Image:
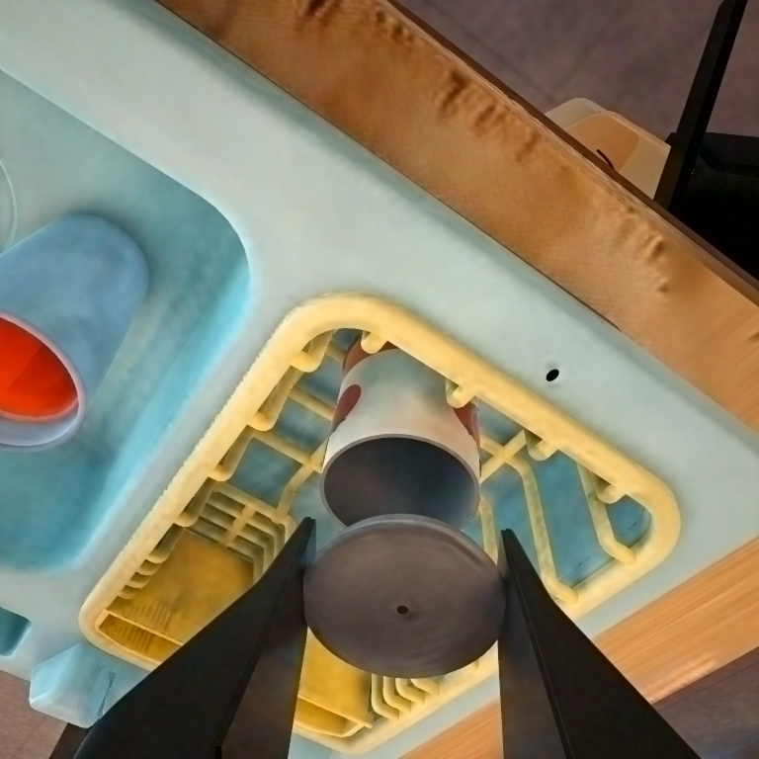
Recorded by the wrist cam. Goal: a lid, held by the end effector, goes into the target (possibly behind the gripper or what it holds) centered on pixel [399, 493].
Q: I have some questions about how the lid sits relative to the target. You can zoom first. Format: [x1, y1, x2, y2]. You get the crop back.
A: [230, 280, 630, 680]
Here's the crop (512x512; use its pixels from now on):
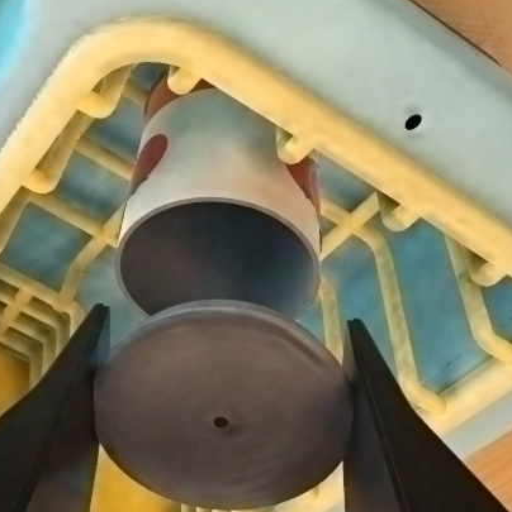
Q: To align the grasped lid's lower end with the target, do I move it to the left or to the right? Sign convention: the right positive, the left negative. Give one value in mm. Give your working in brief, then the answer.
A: Leading end at [223, 390], target at [216, 273]
Gap along the axis ≈ 35.4 mm
Pushed straight in, it lands at [232, 252]
Its miss has a component of 14.3 px to the right
Scale that way ≈ 4.71 px/mm
Offset = 14.3 / 4.71 = 3.0 mm
So: -3.0
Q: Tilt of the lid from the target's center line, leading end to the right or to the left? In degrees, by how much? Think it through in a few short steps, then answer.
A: Leading end at [223, 390]
10 mm back along its center line: [220, 432]
If it were straight, that would be at [220, 438]
The difference has a component of 0.0 px to the right
At about 5.89 px/mm, that's 0.0 / 5.89 = 0.0 mm
Its back end leans asin(0.0 / 10) = 0° that way
So: 0°
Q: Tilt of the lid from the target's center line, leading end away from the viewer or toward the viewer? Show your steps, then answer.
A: If it were straight, the lid would be seen about 53° from end-on
It's seen about 44° from end-on
Its back end leans 53 - 44 = 9° toward the viewer, so its leading end points away from the viewer
So: Away
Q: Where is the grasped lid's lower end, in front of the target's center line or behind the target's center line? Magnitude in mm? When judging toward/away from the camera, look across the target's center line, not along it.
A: In front, 6.8 mm
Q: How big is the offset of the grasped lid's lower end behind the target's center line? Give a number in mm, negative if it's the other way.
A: -6.8
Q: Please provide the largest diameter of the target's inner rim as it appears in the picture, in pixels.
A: 196 px
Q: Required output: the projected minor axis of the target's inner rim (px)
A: 138 px
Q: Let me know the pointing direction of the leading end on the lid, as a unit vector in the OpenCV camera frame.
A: [0.08, -0.46, 0.88]
